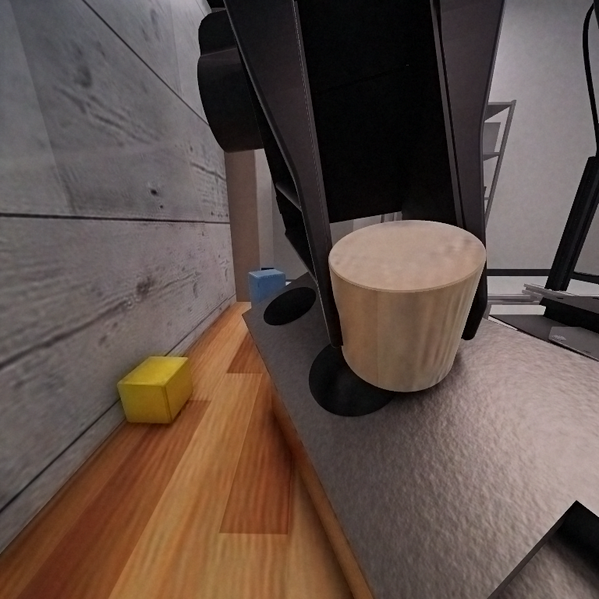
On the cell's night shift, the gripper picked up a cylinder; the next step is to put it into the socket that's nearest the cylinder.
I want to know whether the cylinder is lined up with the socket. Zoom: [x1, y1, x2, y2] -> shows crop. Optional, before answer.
[200, 160, 560, 520]
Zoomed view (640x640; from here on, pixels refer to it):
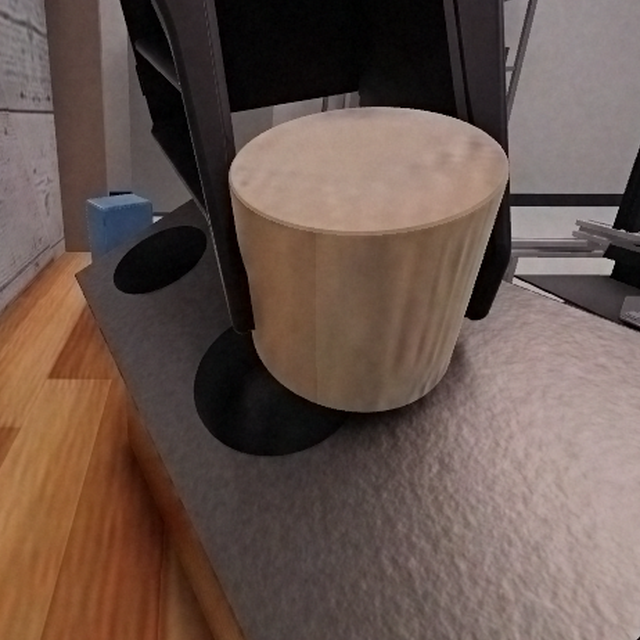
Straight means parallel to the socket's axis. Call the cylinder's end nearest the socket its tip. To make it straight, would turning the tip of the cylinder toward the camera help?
Yes
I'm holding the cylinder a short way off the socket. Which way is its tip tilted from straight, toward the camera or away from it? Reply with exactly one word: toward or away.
away
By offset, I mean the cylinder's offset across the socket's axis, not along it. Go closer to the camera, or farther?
Farther.
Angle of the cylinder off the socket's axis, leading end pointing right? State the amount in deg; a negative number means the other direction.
-11.7
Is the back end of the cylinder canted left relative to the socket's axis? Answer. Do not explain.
No
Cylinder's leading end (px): [343, 329]
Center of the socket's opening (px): [272, 371]
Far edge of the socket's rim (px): [255, 314]
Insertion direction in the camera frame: [0.41, 0.76, 0.50]
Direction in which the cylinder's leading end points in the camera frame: [0.21, 0.77, 0.60]
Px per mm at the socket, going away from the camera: 4.9
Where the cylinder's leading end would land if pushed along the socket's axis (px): [350, 350]
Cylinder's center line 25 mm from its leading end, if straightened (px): [302, 194]
